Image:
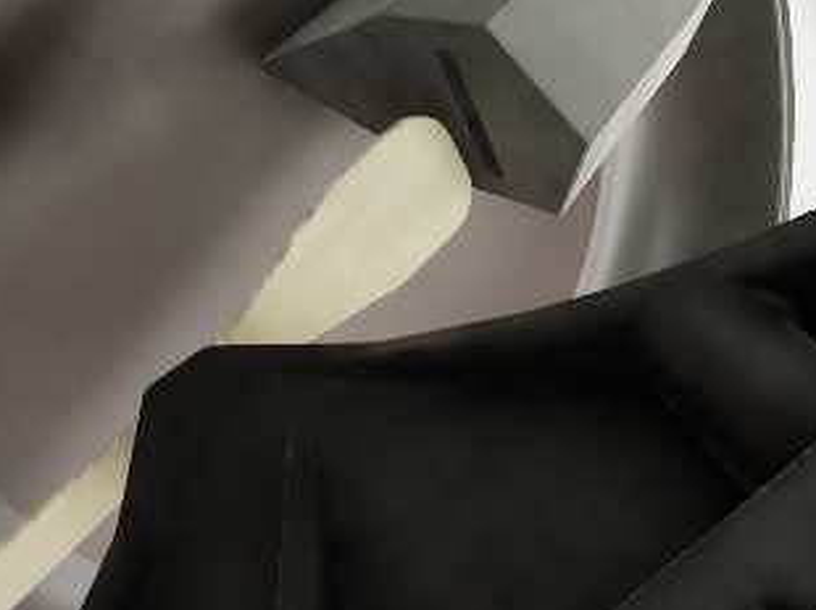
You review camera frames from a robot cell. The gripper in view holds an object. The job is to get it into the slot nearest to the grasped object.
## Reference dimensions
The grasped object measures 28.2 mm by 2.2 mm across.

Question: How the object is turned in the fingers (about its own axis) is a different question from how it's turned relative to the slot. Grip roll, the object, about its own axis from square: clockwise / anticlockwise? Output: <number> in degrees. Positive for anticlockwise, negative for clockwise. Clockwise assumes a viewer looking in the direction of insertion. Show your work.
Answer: Across its leading end, its midline runs from (436, 112) to (474, 187)
Square in the fingers, that would run from (433, 111) to (477, 189)
So it's rolled about 6° clockwise
Final answer: -6

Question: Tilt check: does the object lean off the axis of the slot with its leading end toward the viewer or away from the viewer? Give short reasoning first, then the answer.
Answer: If it were straight, the object would be seen about 63° from end-on
It's seen about 69° from end-on
Its tail end leans 69 - 63 = 6° away from the viewer, so its leading end points toward the viewer
Final answer: toward

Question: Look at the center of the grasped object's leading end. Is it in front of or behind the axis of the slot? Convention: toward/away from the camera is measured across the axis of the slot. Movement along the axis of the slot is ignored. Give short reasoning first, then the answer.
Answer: Leading end at (456, 151), slot at (471, 116)
Gap along the axis ≈ 2.2 mm
Pushed straight in, it lands at (463, 144)
Its miss has a component of 25.7 px away from the viewer
Scale that way ≈ 2.61 px/mm
Offset = 25.7 / 2.61 = 9.8 mm
Final answer: behind

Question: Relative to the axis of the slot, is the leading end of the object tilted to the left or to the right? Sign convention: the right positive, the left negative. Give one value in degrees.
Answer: 4

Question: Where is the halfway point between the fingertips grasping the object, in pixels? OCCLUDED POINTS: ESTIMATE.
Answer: (204, 390)

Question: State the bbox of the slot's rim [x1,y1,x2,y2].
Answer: [432, 47, 505, 179]

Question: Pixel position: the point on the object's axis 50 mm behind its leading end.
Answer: (249, 346)

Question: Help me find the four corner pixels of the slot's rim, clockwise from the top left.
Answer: (432, 47), (451, 50), (505, 179), (488, 174)

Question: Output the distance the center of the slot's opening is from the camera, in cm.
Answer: 12.7 cm

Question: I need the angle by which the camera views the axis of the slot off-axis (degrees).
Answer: 60°

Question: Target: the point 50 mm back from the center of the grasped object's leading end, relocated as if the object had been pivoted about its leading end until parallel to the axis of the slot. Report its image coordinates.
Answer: (264, 361)
